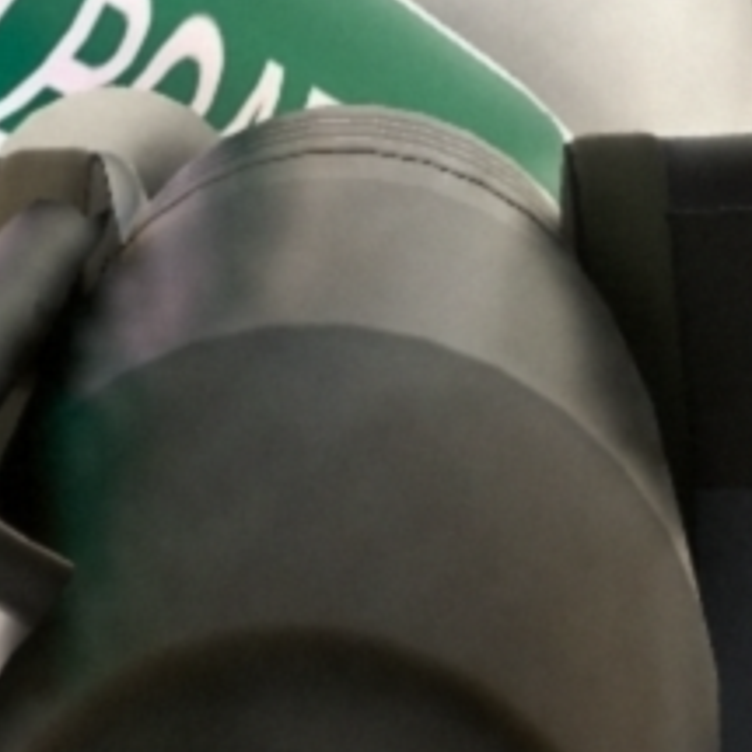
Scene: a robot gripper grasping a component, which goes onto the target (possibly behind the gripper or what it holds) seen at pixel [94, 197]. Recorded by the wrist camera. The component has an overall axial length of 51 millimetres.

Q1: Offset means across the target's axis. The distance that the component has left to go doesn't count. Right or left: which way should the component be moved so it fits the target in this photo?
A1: left
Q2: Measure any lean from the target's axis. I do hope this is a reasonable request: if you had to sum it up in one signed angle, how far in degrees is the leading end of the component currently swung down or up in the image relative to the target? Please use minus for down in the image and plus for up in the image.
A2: -2°
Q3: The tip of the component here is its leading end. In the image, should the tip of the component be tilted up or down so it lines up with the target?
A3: up
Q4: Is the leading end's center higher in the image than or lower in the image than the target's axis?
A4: Lower
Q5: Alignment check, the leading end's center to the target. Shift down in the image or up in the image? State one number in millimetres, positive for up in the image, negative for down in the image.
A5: 1.2
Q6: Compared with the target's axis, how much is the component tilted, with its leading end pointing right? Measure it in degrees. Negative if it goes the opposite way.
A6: -1
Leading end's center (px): [353, 361]
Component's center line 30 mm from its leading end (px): [323, 606]
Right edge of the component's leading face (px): [613, 364]
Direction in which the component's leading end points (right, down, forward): [0.08, 0.01, 1.00]
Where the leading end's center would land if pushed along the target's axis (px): [374, 238]
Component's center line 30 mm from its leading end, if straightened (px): [300, 670]
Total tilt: 2 degrees
